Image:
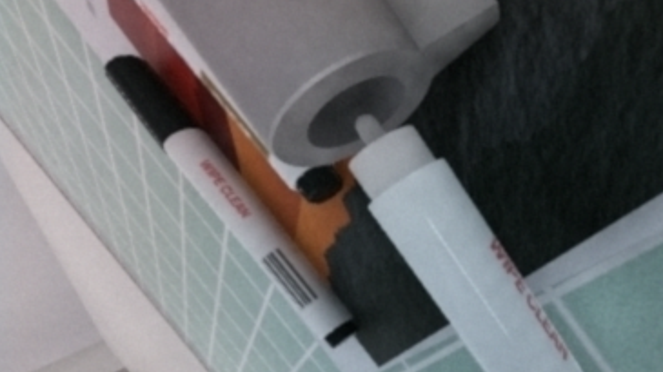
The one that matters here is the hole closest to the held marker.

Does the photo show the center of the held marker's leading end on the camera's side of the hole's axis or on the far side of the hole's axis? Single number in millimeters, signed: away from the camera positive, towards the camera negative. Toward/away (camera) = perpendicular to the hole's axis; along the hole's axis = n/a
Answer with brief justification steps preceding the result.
Leading end at [360, 116], hole at [358, 114]
Gap along the axis ≈ 1.9 mm
Pushed straight in, it lands at [353, 106]
Its miss has a component of 9.1 px towards the camera
Scale that way ≈ 2.7 px/mm
Offset = 9.1 / 2.7 = 3.4 mm
So: -3.4
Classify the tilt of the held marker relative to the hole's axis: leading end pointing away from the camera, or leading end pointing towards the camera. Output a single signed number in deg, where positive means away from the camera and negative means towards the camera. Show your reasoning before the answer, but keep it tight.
Leading end at [360, 116]
50 mm back along its center line: [519, 347]
If it were straight, that would be at [528, 353]
The difference has a component of 7.8 px away from the camera
At about 1.31 px/mm, that's 7.8 / 1.31 = 6.0 mm
Its tail end leans asin(6.0 / 50) = 7° that way, so its leading end points towards the camera
So: -7
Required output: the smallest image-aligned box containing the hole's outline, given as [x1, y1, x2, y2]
[307, 75, 405, 148]
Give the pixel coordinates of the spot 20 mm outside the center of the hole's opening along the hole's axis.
[425, 208]
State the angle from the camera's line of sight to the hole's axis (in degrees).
66°
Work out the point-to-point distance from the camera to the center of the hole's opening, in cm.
8.2 cm
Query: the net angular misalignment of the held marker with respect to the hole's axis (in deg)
7°
